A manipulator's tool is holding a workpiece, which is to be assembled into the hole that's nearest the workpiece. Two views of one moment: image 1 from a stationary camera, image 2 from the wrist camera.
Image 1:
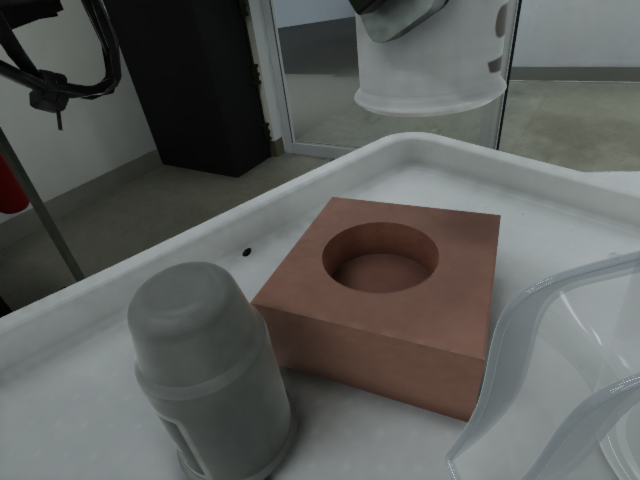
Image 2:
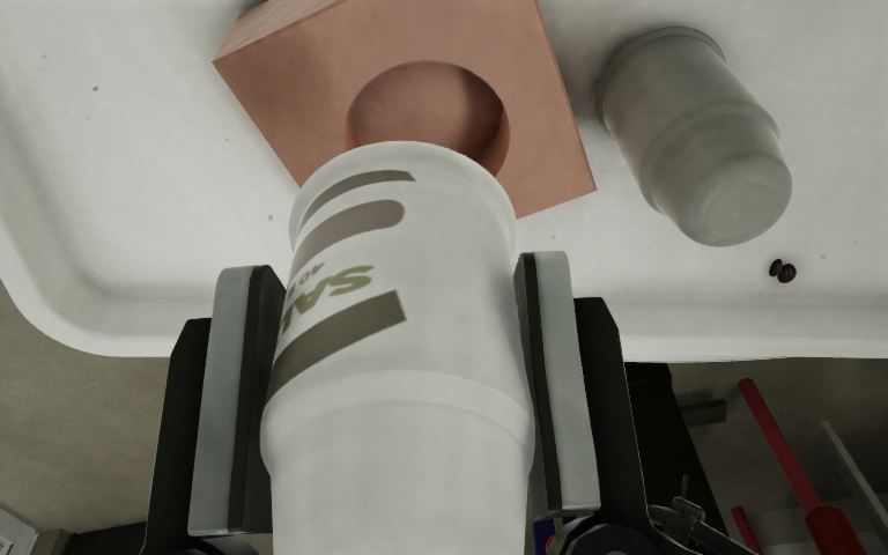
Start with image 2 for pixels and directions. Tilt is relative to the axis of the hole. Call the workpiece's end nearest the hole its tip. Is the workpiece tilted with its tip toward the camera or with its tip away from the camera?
It's tilted 2° with its tip toward the camera.
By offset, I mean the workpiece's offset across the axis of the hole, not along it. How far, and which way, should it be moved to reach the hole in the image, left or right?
6 mm right
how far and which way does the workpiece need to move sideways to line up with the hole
6 mm right
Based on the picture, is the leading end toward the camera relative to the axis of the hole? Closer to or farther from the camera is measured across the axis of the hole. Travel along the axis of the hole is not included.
Yes
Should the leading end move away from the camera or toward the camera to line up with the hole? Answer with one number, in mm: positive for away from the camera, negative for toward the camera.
16
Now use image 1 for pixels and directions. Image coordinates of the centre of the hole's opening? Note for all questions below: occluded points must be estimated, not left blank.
(379, 253)
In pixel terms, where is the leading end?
(426, 96)
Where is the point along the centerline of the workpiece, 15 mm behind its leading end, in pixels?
(427, 43)
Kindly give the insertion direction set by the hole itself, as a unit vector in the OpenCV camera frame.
[0.11, 0.82, 0.57]
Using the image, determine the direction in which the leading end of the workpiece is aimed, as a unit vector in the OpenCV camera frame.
[0.13, 0.83, 0.55]
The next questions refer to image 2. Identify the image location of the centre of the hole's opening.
(427, 141)
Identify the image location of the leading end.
(404, 233)
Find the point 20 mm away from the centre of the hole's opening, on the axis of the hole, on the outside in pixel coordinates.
(428, 178)
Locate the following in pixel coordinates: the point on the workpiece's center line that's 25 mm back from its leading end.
(403, 326)
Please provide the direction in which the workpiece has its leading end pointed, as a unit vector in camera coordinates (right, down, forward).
[-0.04, -0.69, 0.72]
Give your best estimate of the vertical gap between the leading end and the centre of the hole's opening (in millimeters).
66
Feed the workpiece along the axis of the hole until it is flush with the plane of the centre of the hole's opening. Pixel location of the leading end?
(406, 89)
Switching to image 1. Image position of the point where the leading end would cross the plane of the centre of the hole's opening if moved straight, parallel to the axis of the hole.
(419, 261)
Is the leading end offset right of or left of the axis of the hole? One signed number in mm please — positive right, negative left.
16
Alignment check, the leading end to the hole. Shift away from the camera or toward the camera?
Away
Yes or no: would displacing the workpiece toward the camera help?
No
